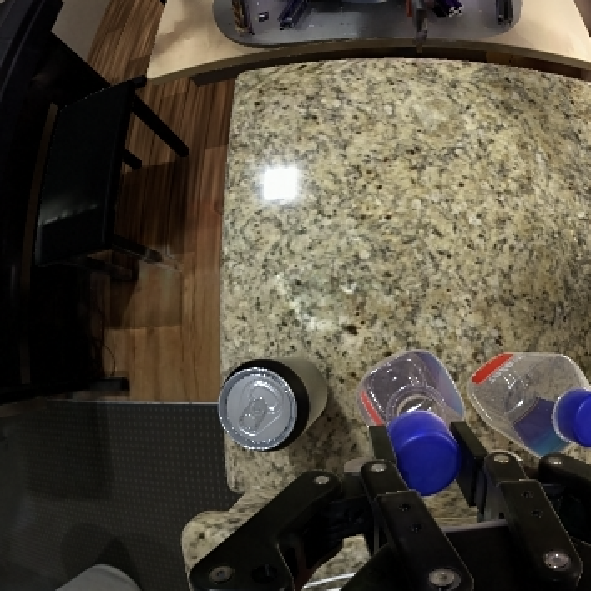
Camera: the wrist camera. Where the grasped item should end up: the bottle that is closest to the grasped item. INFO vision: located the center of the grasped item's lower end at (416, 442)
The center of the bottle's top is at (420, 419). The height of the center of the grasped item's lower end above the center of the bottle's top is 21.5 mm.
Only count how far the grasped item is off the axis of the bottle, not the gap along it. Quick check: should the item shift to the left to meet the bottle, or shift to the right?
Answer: It should shift to the right.
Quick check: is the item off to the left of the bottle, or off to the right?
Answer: It's off to the left.
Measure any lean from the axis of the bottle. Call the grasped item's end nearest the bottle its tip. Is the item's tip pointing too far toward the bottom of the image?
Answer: No
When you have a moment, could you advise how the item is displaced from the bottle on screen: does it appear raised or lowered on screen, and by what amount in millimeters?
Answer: Lowered, 6 mm
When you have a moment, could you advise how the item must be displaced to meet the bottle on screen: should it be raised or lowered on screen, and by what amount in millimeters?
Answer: Raised, 6 mm
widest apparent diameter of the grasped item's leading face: 69 px
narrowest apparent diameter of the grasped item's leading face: 61 px
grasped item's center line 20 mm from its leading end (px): (424, 463)
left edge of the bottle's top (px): (394, 419)
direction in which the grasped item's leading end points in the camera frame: [-0.01, -0.26, 0.97]
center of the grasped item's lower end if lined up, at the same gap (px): (425, 428)
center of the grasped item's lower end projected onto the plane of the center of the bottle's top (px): (411, 432)
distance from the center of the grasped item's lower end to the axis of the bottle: 8 mm
